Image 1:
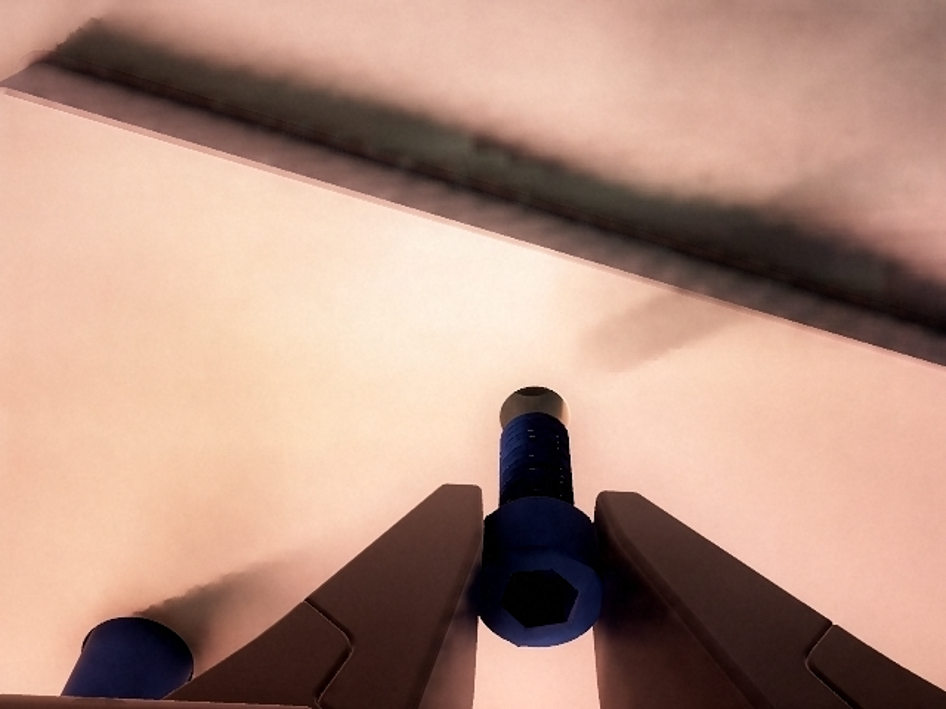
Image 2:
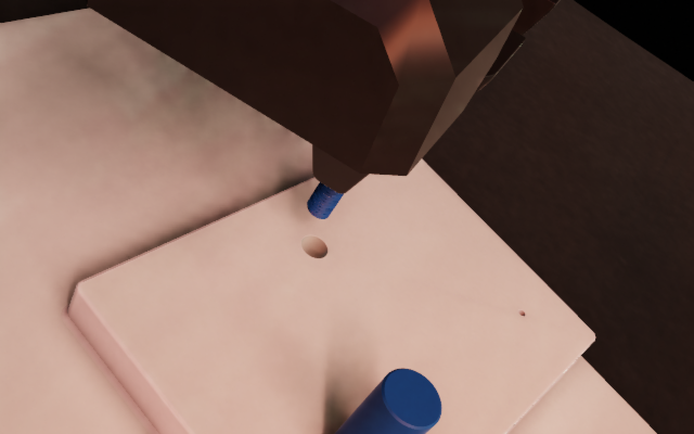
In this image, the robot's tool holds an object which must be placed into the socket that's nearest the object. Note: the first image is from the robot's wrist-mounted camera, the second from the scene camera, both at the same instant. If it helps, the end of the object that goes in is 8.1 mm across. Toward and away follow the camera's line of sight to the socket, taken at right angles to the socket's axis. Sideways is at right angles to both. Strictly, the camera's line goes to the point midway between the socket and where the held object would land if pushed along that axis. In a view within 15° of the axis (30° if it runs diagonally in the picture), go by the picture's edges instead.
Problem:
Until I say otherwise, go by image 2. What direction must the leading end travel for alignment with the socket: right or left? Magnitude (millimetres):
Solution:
Right, 5.4 mm
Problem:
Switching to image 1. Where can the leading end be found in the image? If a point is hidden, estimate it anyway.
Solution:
[534, 438]
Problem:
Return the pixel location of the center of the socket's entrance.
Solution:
[534, 417]
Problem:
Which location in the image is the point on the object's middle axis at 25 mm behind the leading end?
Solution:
[538, 575]
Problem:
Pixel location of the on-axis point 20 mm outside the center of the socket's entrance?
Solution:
[539, 503]
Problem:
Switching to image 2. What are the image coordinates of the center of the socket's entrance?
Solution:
[314, 246]
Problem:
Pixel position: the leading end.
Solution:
[318, 208]
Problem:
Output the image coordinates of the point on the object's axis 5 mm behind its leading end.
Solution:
[324, 198]
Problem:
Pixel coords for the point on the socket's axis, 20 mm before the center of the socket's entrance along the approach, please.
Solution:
[340, 207]
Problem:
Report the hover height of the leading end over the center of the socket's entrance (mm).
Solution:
14.6 mm
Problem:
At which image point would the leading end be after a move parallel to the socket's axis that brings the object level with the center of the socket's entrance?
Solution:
[300, 237]
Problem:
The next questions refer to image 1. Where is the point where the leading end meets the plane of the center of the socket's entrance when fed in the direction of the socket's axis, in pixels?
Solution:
[531, 381]
